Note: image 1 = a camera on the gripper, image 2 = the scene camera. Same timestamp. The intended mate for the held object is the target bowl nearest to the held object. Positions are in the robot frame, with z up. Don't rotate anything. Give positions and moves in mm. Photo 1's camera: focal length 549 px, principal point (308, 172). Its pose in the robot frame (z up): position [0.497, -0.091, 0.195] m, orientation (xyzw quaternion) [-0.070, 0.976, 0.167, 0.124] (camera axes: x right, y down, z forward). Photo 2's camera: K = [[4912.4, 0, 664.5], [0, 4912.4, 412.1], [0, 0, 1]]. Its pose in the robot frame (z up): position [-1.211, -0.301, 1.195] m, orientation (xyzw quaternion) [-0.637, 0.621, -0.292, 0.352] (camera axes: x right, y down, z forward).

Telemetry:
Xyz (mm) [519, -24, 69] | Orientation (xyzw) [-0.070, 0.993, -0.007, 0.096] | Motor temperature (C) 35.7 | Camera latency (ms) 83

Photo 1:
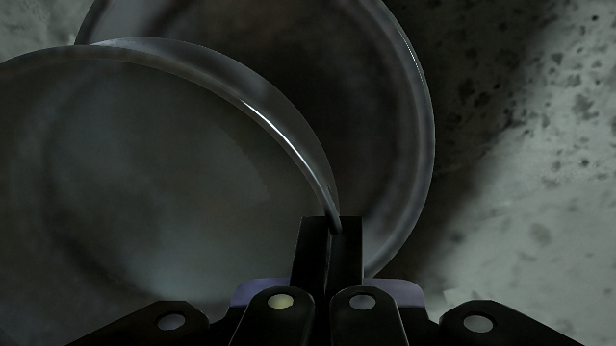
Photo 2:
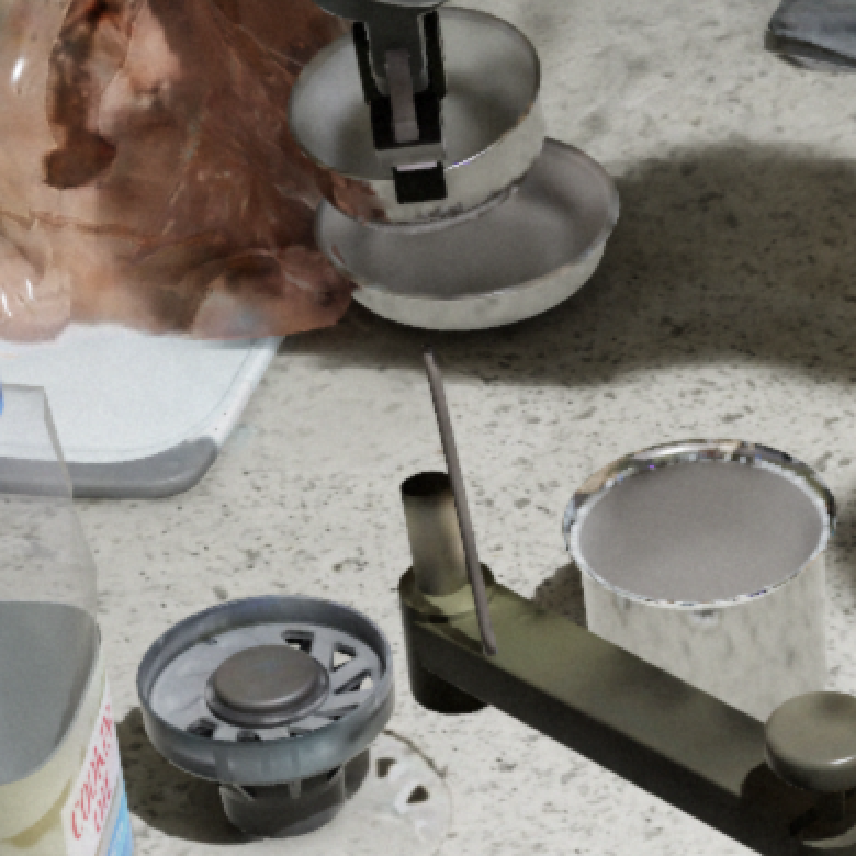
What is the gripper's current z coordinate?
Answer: 69 mm

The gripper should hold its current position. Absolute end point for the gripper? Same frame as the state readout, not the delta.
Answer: [519, -24, 69]

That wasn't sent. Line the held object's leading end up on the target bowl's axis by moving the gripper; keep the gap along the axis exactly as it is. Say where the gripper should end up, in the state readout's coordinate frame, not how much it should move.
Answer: [509, -37, 69]
